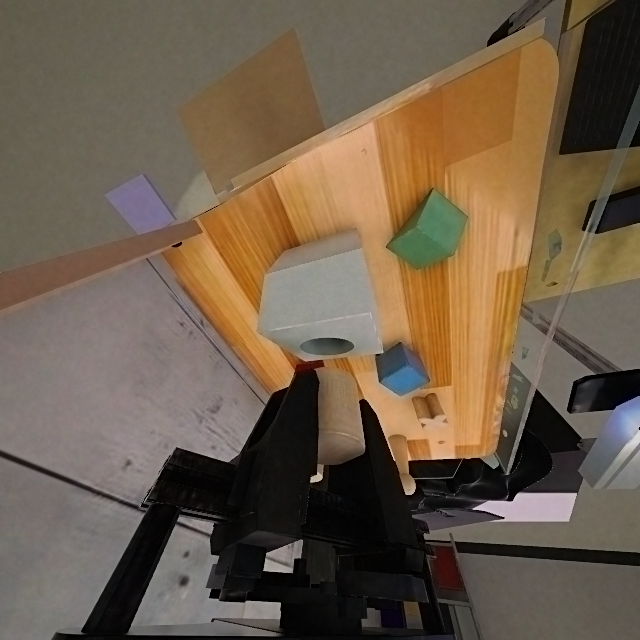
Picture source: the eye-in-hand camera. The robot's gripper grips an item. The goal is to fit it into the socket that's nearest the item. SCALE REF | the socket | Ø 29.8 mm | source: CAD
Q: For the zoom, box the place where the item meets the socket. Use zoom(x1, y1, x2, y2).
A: zoom(240, 300, 400, 460)
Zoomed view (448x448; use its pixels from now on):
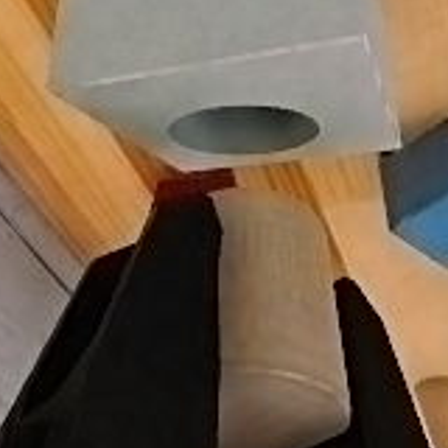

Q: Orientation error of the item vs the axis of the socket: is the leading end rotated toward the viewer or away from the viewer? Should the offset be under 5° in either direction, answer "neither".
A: away

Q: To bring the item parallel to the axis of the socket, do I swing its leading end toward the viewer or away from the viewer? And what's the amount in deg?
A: 28° toward

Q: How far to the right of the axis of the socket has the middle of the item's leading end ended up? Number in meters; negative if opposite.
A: 0.000

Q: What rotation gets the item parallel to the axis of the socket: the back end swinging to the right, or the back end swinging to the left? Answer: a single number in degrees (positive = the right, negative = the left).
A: 1
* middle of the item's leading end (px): (245, 239)
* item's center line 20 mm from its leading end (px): (245, 349)
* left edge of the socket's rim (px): (168, 134)
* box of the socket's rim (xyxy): [167, 105, 319, 155]
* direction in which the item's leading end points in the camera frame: [0.03, -0.58, 0.81]
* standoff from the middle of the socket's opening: 0.020 m
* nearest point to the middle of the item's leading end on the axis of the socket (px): (245, 239)
